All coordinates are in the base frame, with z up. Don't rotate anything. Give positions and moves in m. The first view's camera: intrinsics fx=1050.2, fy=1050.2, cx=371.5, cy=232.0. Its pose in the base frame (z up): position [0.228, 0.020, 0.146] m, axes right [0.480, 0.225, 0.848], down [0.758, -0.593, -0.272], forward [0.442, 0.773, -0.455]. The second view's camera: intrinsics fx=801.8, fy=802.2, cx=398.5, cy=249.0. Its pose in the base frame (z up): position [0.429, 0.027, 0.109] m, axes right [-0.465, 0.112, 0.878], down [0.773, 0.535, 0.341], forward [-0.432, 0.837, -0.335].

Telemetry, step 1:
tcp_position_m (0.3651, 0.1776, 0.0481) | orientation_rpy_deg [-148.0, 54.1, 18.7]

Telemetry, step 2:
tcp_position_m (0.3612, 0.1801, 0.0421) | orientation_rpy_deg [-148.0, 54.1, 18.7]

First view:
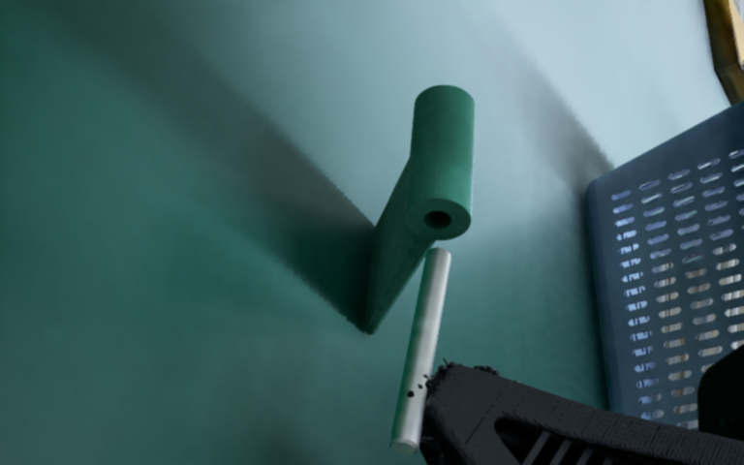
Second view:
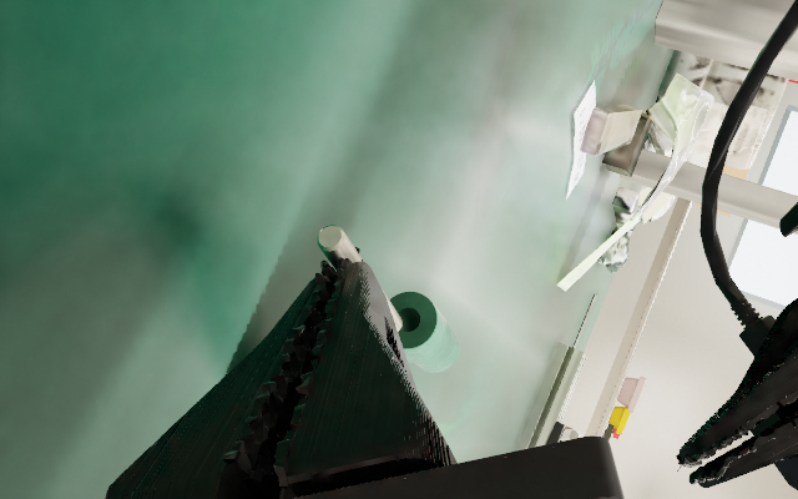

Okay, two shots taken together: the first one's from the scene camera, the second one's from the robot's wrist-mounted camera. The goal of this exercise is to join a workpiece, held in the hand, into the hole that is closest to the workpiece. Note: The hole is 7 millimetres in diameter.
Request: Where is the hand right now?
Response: (0.3612, 0.1801, 0.0421)
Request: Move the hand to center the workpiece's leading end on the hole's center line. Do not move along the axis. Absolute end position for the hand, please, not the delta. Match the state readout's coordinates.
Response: (0.3575, 0.1791, 0.0434)
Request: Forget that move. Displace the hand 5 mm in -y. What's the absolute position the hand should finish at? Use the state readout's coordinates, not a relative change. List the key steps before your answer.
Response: Now at (0.3612, 0.1801, 0.0421)
Move by (0.0000, -0.0050, 0.0000)
x: 0.3612 + 0.0000 = 0.3612
y: 0.1801 - 0.0050 = 0.1751
z: 0.0421 + 0.0000 = 0.0421
=> (0.3612, 0.1751, 0.0421)
